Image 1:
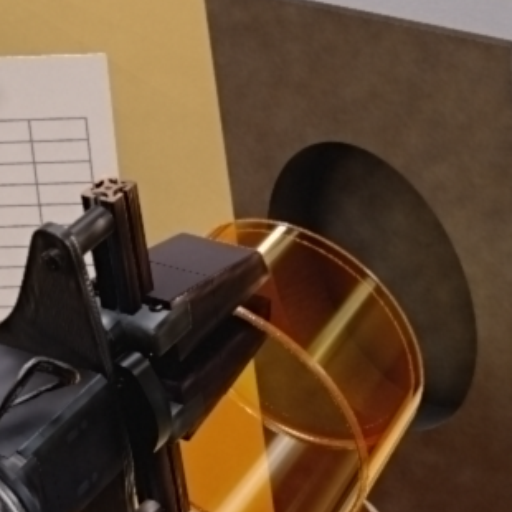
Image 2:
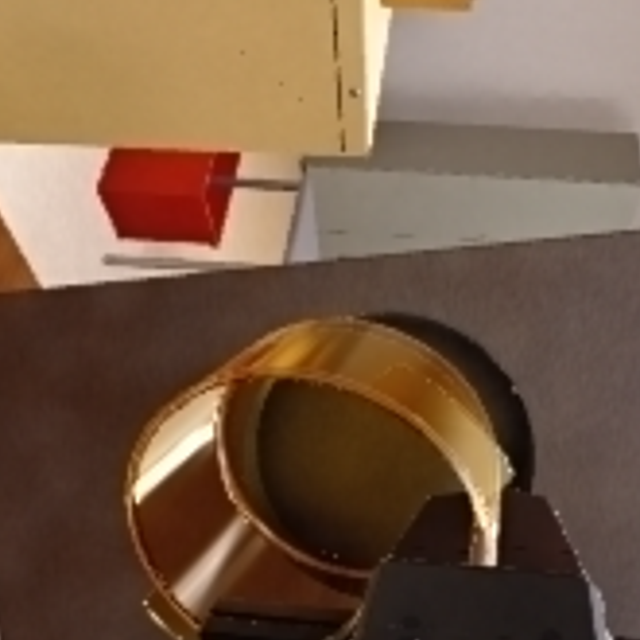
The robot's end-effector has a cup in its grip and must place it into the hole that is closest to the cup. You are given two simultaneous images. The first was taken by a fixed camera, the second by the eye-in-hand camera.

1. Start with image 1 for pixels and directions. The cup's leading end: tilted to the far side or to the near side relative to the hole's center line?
far side
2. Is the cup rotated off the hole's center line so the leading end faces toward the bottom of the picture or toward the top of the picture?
up
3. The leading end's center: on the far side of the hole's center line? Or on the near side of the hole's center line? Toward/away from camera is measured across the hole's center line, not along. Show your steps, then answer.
Leading end at [299, 334], hole at [366, 288]
Gap along the axis ≈ 21.2 mm
Pushed straight in, it lands at [355, 307]
Its miss has a component of 18.4 px to the far side
Scale that way ≈ 2.06 px/mm
Offset = 18.4 / 2.06 = 8.9 mm
So: far side
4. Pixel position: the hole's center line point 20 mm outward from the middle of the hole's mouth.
[313, 313]
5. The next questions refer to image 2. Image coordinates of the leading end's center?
[352, 458]
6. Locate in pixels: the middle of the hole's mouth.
[387, 462]
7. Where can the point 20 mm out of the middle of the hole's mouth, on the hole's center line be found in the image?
[383, 477]
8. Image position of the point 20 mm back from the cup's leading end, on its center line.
[330, 499]
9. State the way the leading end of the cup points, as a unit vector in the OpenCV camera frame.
[0.22, -0.49, 0.85]
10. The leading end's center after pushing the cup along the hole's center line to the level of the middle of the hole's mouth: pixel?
[360, 444]
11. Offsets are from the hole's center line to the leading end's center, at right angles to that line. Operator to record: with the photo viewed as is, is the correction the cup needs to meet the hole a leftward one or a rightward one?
Rightward
